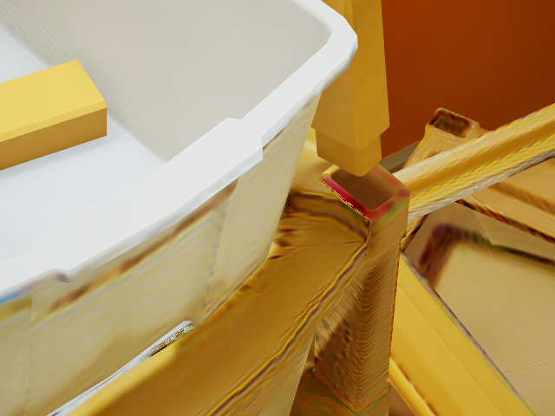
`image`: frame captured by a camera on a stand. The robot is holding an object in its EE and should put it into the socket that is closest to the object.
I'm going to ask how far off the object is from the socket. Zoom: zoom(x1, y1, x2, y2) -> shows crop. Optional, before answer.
zoom(270, 40, 470, 240)
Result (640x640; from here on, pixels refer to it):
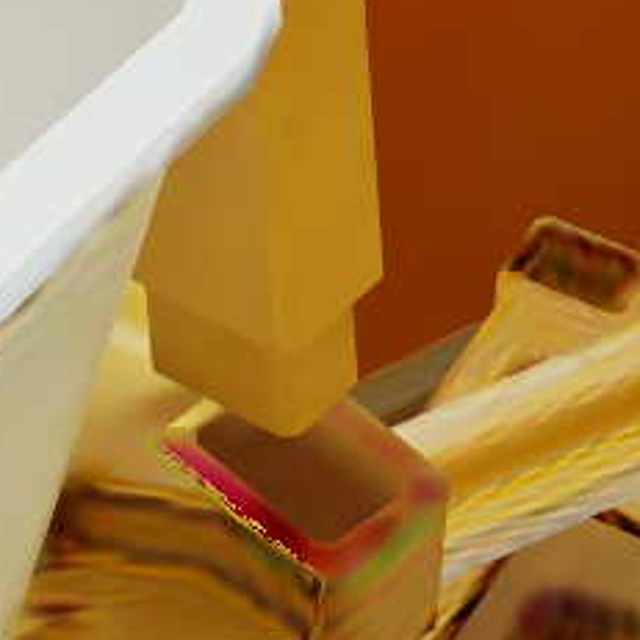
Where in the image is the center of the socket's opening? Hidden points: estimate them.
(300, 461)
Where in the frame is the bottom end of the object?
(254, 370)
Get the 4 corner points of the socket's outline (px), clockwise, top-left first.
(185, 436), (277, 373), (416, 486), (324, 551)
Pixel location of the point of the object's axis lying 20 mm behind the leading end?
(244, 262)
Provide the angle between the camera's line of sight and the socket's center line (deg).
40.6
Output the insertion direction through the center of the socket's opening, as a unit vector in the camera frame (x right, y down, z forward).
[-0.01, 0.64, 0.77]
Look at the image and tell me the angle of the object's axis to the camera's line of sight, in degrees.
46.8
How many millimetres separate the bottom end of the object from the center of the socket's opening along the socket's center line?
4.9 mm
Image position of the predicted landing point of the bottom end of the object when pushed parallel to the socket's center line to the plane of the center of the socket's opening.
(252, 394)
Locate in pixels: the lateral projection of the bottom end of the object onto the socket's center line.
(302, 437)
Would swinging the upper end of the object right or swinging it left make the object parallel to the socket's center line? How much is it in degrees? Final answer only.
6.2 degrees right
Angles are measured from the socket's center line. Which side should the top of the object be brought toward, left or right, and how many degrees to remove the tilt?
Right, 6.2°
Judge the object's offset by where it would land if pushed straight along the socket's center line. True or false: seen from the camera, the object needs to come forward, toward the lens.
True
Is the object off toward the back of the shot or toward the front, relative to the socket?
Toward the back
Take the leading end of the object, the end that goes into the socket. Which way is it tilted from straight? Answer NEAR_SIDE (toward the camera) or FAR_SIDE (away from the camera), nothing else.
NEAR_SIDE
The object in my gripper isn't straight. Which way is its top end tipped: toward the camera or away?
Away from the camera.
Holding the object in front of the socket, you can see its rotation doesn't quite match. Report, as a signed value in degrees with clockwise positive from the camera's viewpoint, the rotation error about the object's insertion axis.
-7.7 degrees
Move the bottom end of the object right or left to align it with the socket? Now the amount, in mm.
7.1 mm right
